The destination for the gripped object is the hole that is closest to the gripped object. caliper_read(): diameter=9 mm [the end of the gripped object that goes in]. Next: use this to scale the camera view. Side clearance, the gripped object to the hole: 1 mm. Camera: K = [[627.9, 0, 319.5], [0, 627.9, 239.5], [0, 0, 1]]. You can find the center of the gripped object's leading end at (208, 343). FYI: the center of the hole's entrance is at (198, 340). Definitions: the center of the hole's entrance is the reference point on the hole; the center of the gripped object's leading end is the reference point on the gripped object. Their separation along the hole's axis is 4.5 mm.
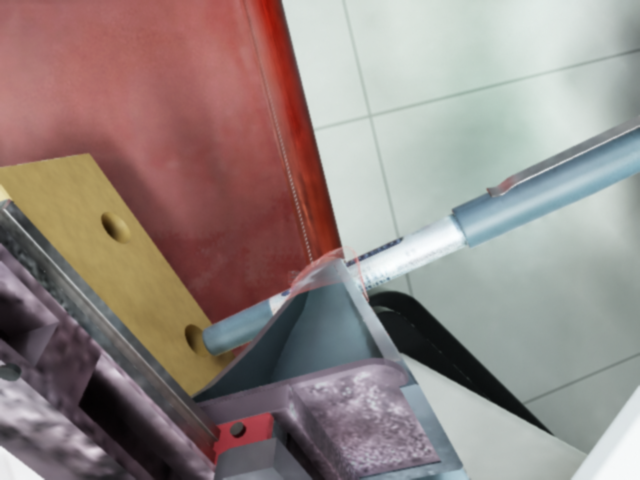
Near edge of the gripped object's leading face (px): (203, 346)
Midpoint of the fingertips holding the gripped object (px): (339, 279)
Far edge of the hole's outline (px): (206, 335)
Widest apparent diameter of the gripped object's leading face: 30 px
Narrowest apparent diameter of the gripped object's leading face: 12 px
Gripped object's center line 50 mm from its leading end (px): (365, 272)
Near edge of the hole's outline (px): (189, 346)
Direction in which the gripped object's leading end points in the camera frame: [-0.89, 0.42, 0.17]
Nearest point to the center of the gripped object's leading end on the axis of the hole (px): (209, 333)
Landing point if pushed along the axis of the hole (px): (197, 350)
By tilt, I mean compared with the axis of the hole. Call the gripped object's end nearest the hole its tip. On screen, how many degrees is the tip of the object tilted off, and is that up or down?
8°, up
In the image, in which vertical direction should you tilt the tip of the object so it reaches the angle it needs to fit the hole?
Down
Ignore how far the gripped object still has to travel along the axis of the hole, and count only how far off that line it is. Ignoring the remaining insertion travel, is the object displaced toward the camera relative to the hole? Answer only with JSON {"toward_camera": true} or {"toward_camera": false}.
{"toward_camera": true}
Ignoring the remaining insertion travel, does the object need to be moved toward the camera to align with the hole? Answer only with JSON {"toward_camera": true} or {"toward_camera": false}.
{"toward_camera": false}
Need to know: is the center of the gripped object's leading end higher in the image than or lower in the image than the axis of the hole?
Lower
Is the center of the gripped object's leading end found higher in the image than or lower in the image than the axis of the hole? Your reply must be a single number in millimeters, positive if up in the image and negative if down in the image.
-2.3
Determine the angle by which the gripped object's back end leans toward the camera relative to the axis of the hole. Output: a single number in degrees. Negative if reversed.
-7
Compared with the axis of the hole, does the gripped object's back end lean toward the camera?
No
